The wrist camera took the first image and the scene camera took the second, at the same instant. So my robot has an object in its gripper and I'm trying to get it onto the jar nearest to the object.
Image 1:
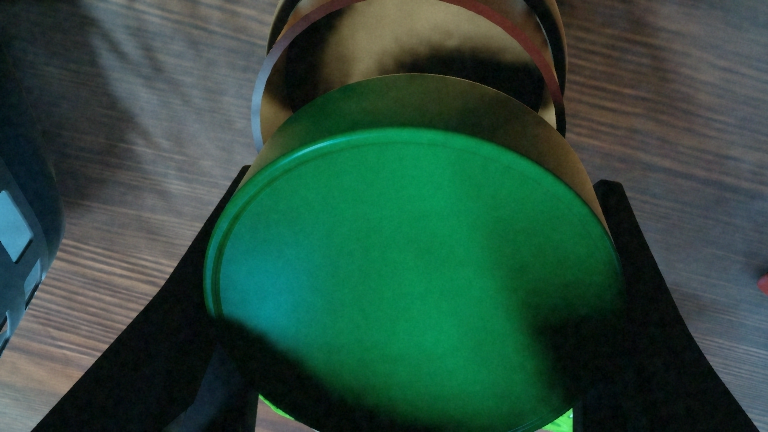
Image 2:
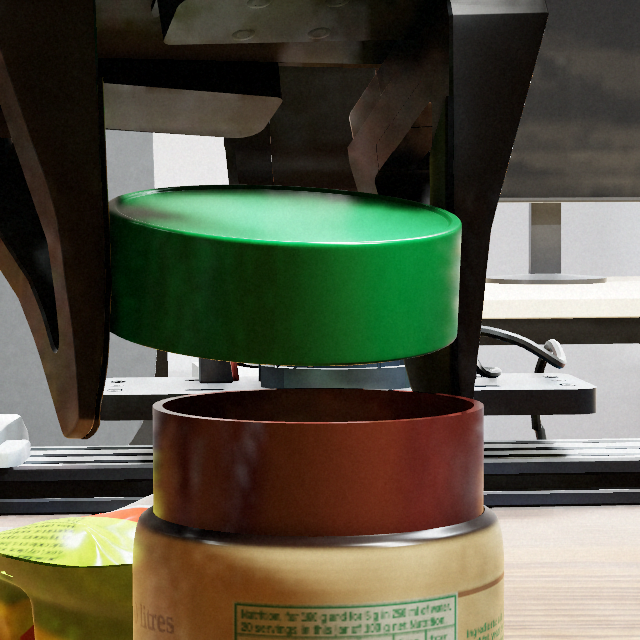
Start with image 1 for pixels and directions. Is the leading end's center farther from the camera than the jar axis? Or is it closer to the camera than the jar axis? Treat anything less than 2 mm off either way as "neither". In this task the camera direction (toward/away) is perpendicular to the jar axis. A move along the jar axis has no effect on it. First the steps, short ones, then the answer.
Image 1: leading end at [414, 246], jar at [403, 144]
Image 2: leading end at [278, 323], jar at [318, 403]
Let g be the gap along the axis, d the offset away from image 1's camera, and s the offset to the right in image 1
s ≈ 4.2 mm
In image 1 it looks 18.4 mm out along the axis: 0.56 g + 0.83 d - 0.03 s = 18.4
In image 2 it looks 14.8 mm out along the axis: 0.99 g + 0.1 d - 0.03 s = 14.8
Solving: g = 13.8 mm, d = 13.0 mm
=> farther
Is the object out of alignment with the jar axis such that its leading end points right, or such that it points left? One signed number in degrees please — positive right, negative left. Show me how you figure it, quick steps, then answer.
Leading end at [414, 246]
20 mm back along its center line: [406, 319]
If it were straight, that would be at [406, 333]
The difference has a component of 1.8 px left
At about 6.33 px/mm, that's 1.8 / 6.33 = 0.3 mm
Its tail end leans asin(0.3 / 20) = 1° that way, so its leading end points right
=> +1
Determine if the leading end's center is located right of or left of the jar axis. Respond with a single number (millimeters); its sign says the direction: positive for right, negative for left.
+4.2
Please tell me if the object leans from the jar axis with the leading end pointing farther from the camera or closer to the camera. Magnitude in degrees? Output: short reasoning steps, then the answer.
If it were straight, the object would be seen about 44° from end-on
It's seen about 35° from end-on
Its tail end leans 44 - 35 = 9° closer to the camera, so its leading end points farther from the camera
=> 9 degrees farther
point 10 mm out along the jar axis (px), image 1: [399, 176]
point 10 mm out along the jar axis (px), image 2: [318, 347]
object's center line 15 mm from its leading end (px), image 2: [282, 243]
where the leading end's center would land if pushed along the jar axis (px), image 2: [279, 396]
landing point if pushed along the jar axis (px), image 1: [418, 200]
